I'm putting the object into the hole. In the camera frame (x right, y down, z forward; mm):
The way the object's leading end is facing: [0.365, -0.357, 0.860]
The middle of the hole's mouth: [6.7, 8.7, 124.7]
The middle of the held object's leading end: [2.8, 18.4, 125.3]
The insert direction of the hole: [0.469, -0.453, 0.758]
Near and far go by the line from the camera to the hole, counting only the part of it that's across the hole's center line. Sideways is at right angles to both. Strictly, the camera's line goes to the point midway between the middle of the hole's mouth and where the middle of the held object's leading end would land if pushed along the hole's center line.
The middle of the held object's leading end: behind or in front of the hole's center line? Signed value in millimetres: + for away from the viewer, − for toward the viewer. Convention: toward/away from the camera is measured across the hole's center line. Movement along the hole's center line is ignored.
8.2

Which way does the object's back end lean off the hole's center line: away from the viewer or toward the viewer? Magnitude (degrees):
10° toward

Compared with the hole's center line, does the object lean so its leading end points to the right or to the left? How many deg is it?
2° left
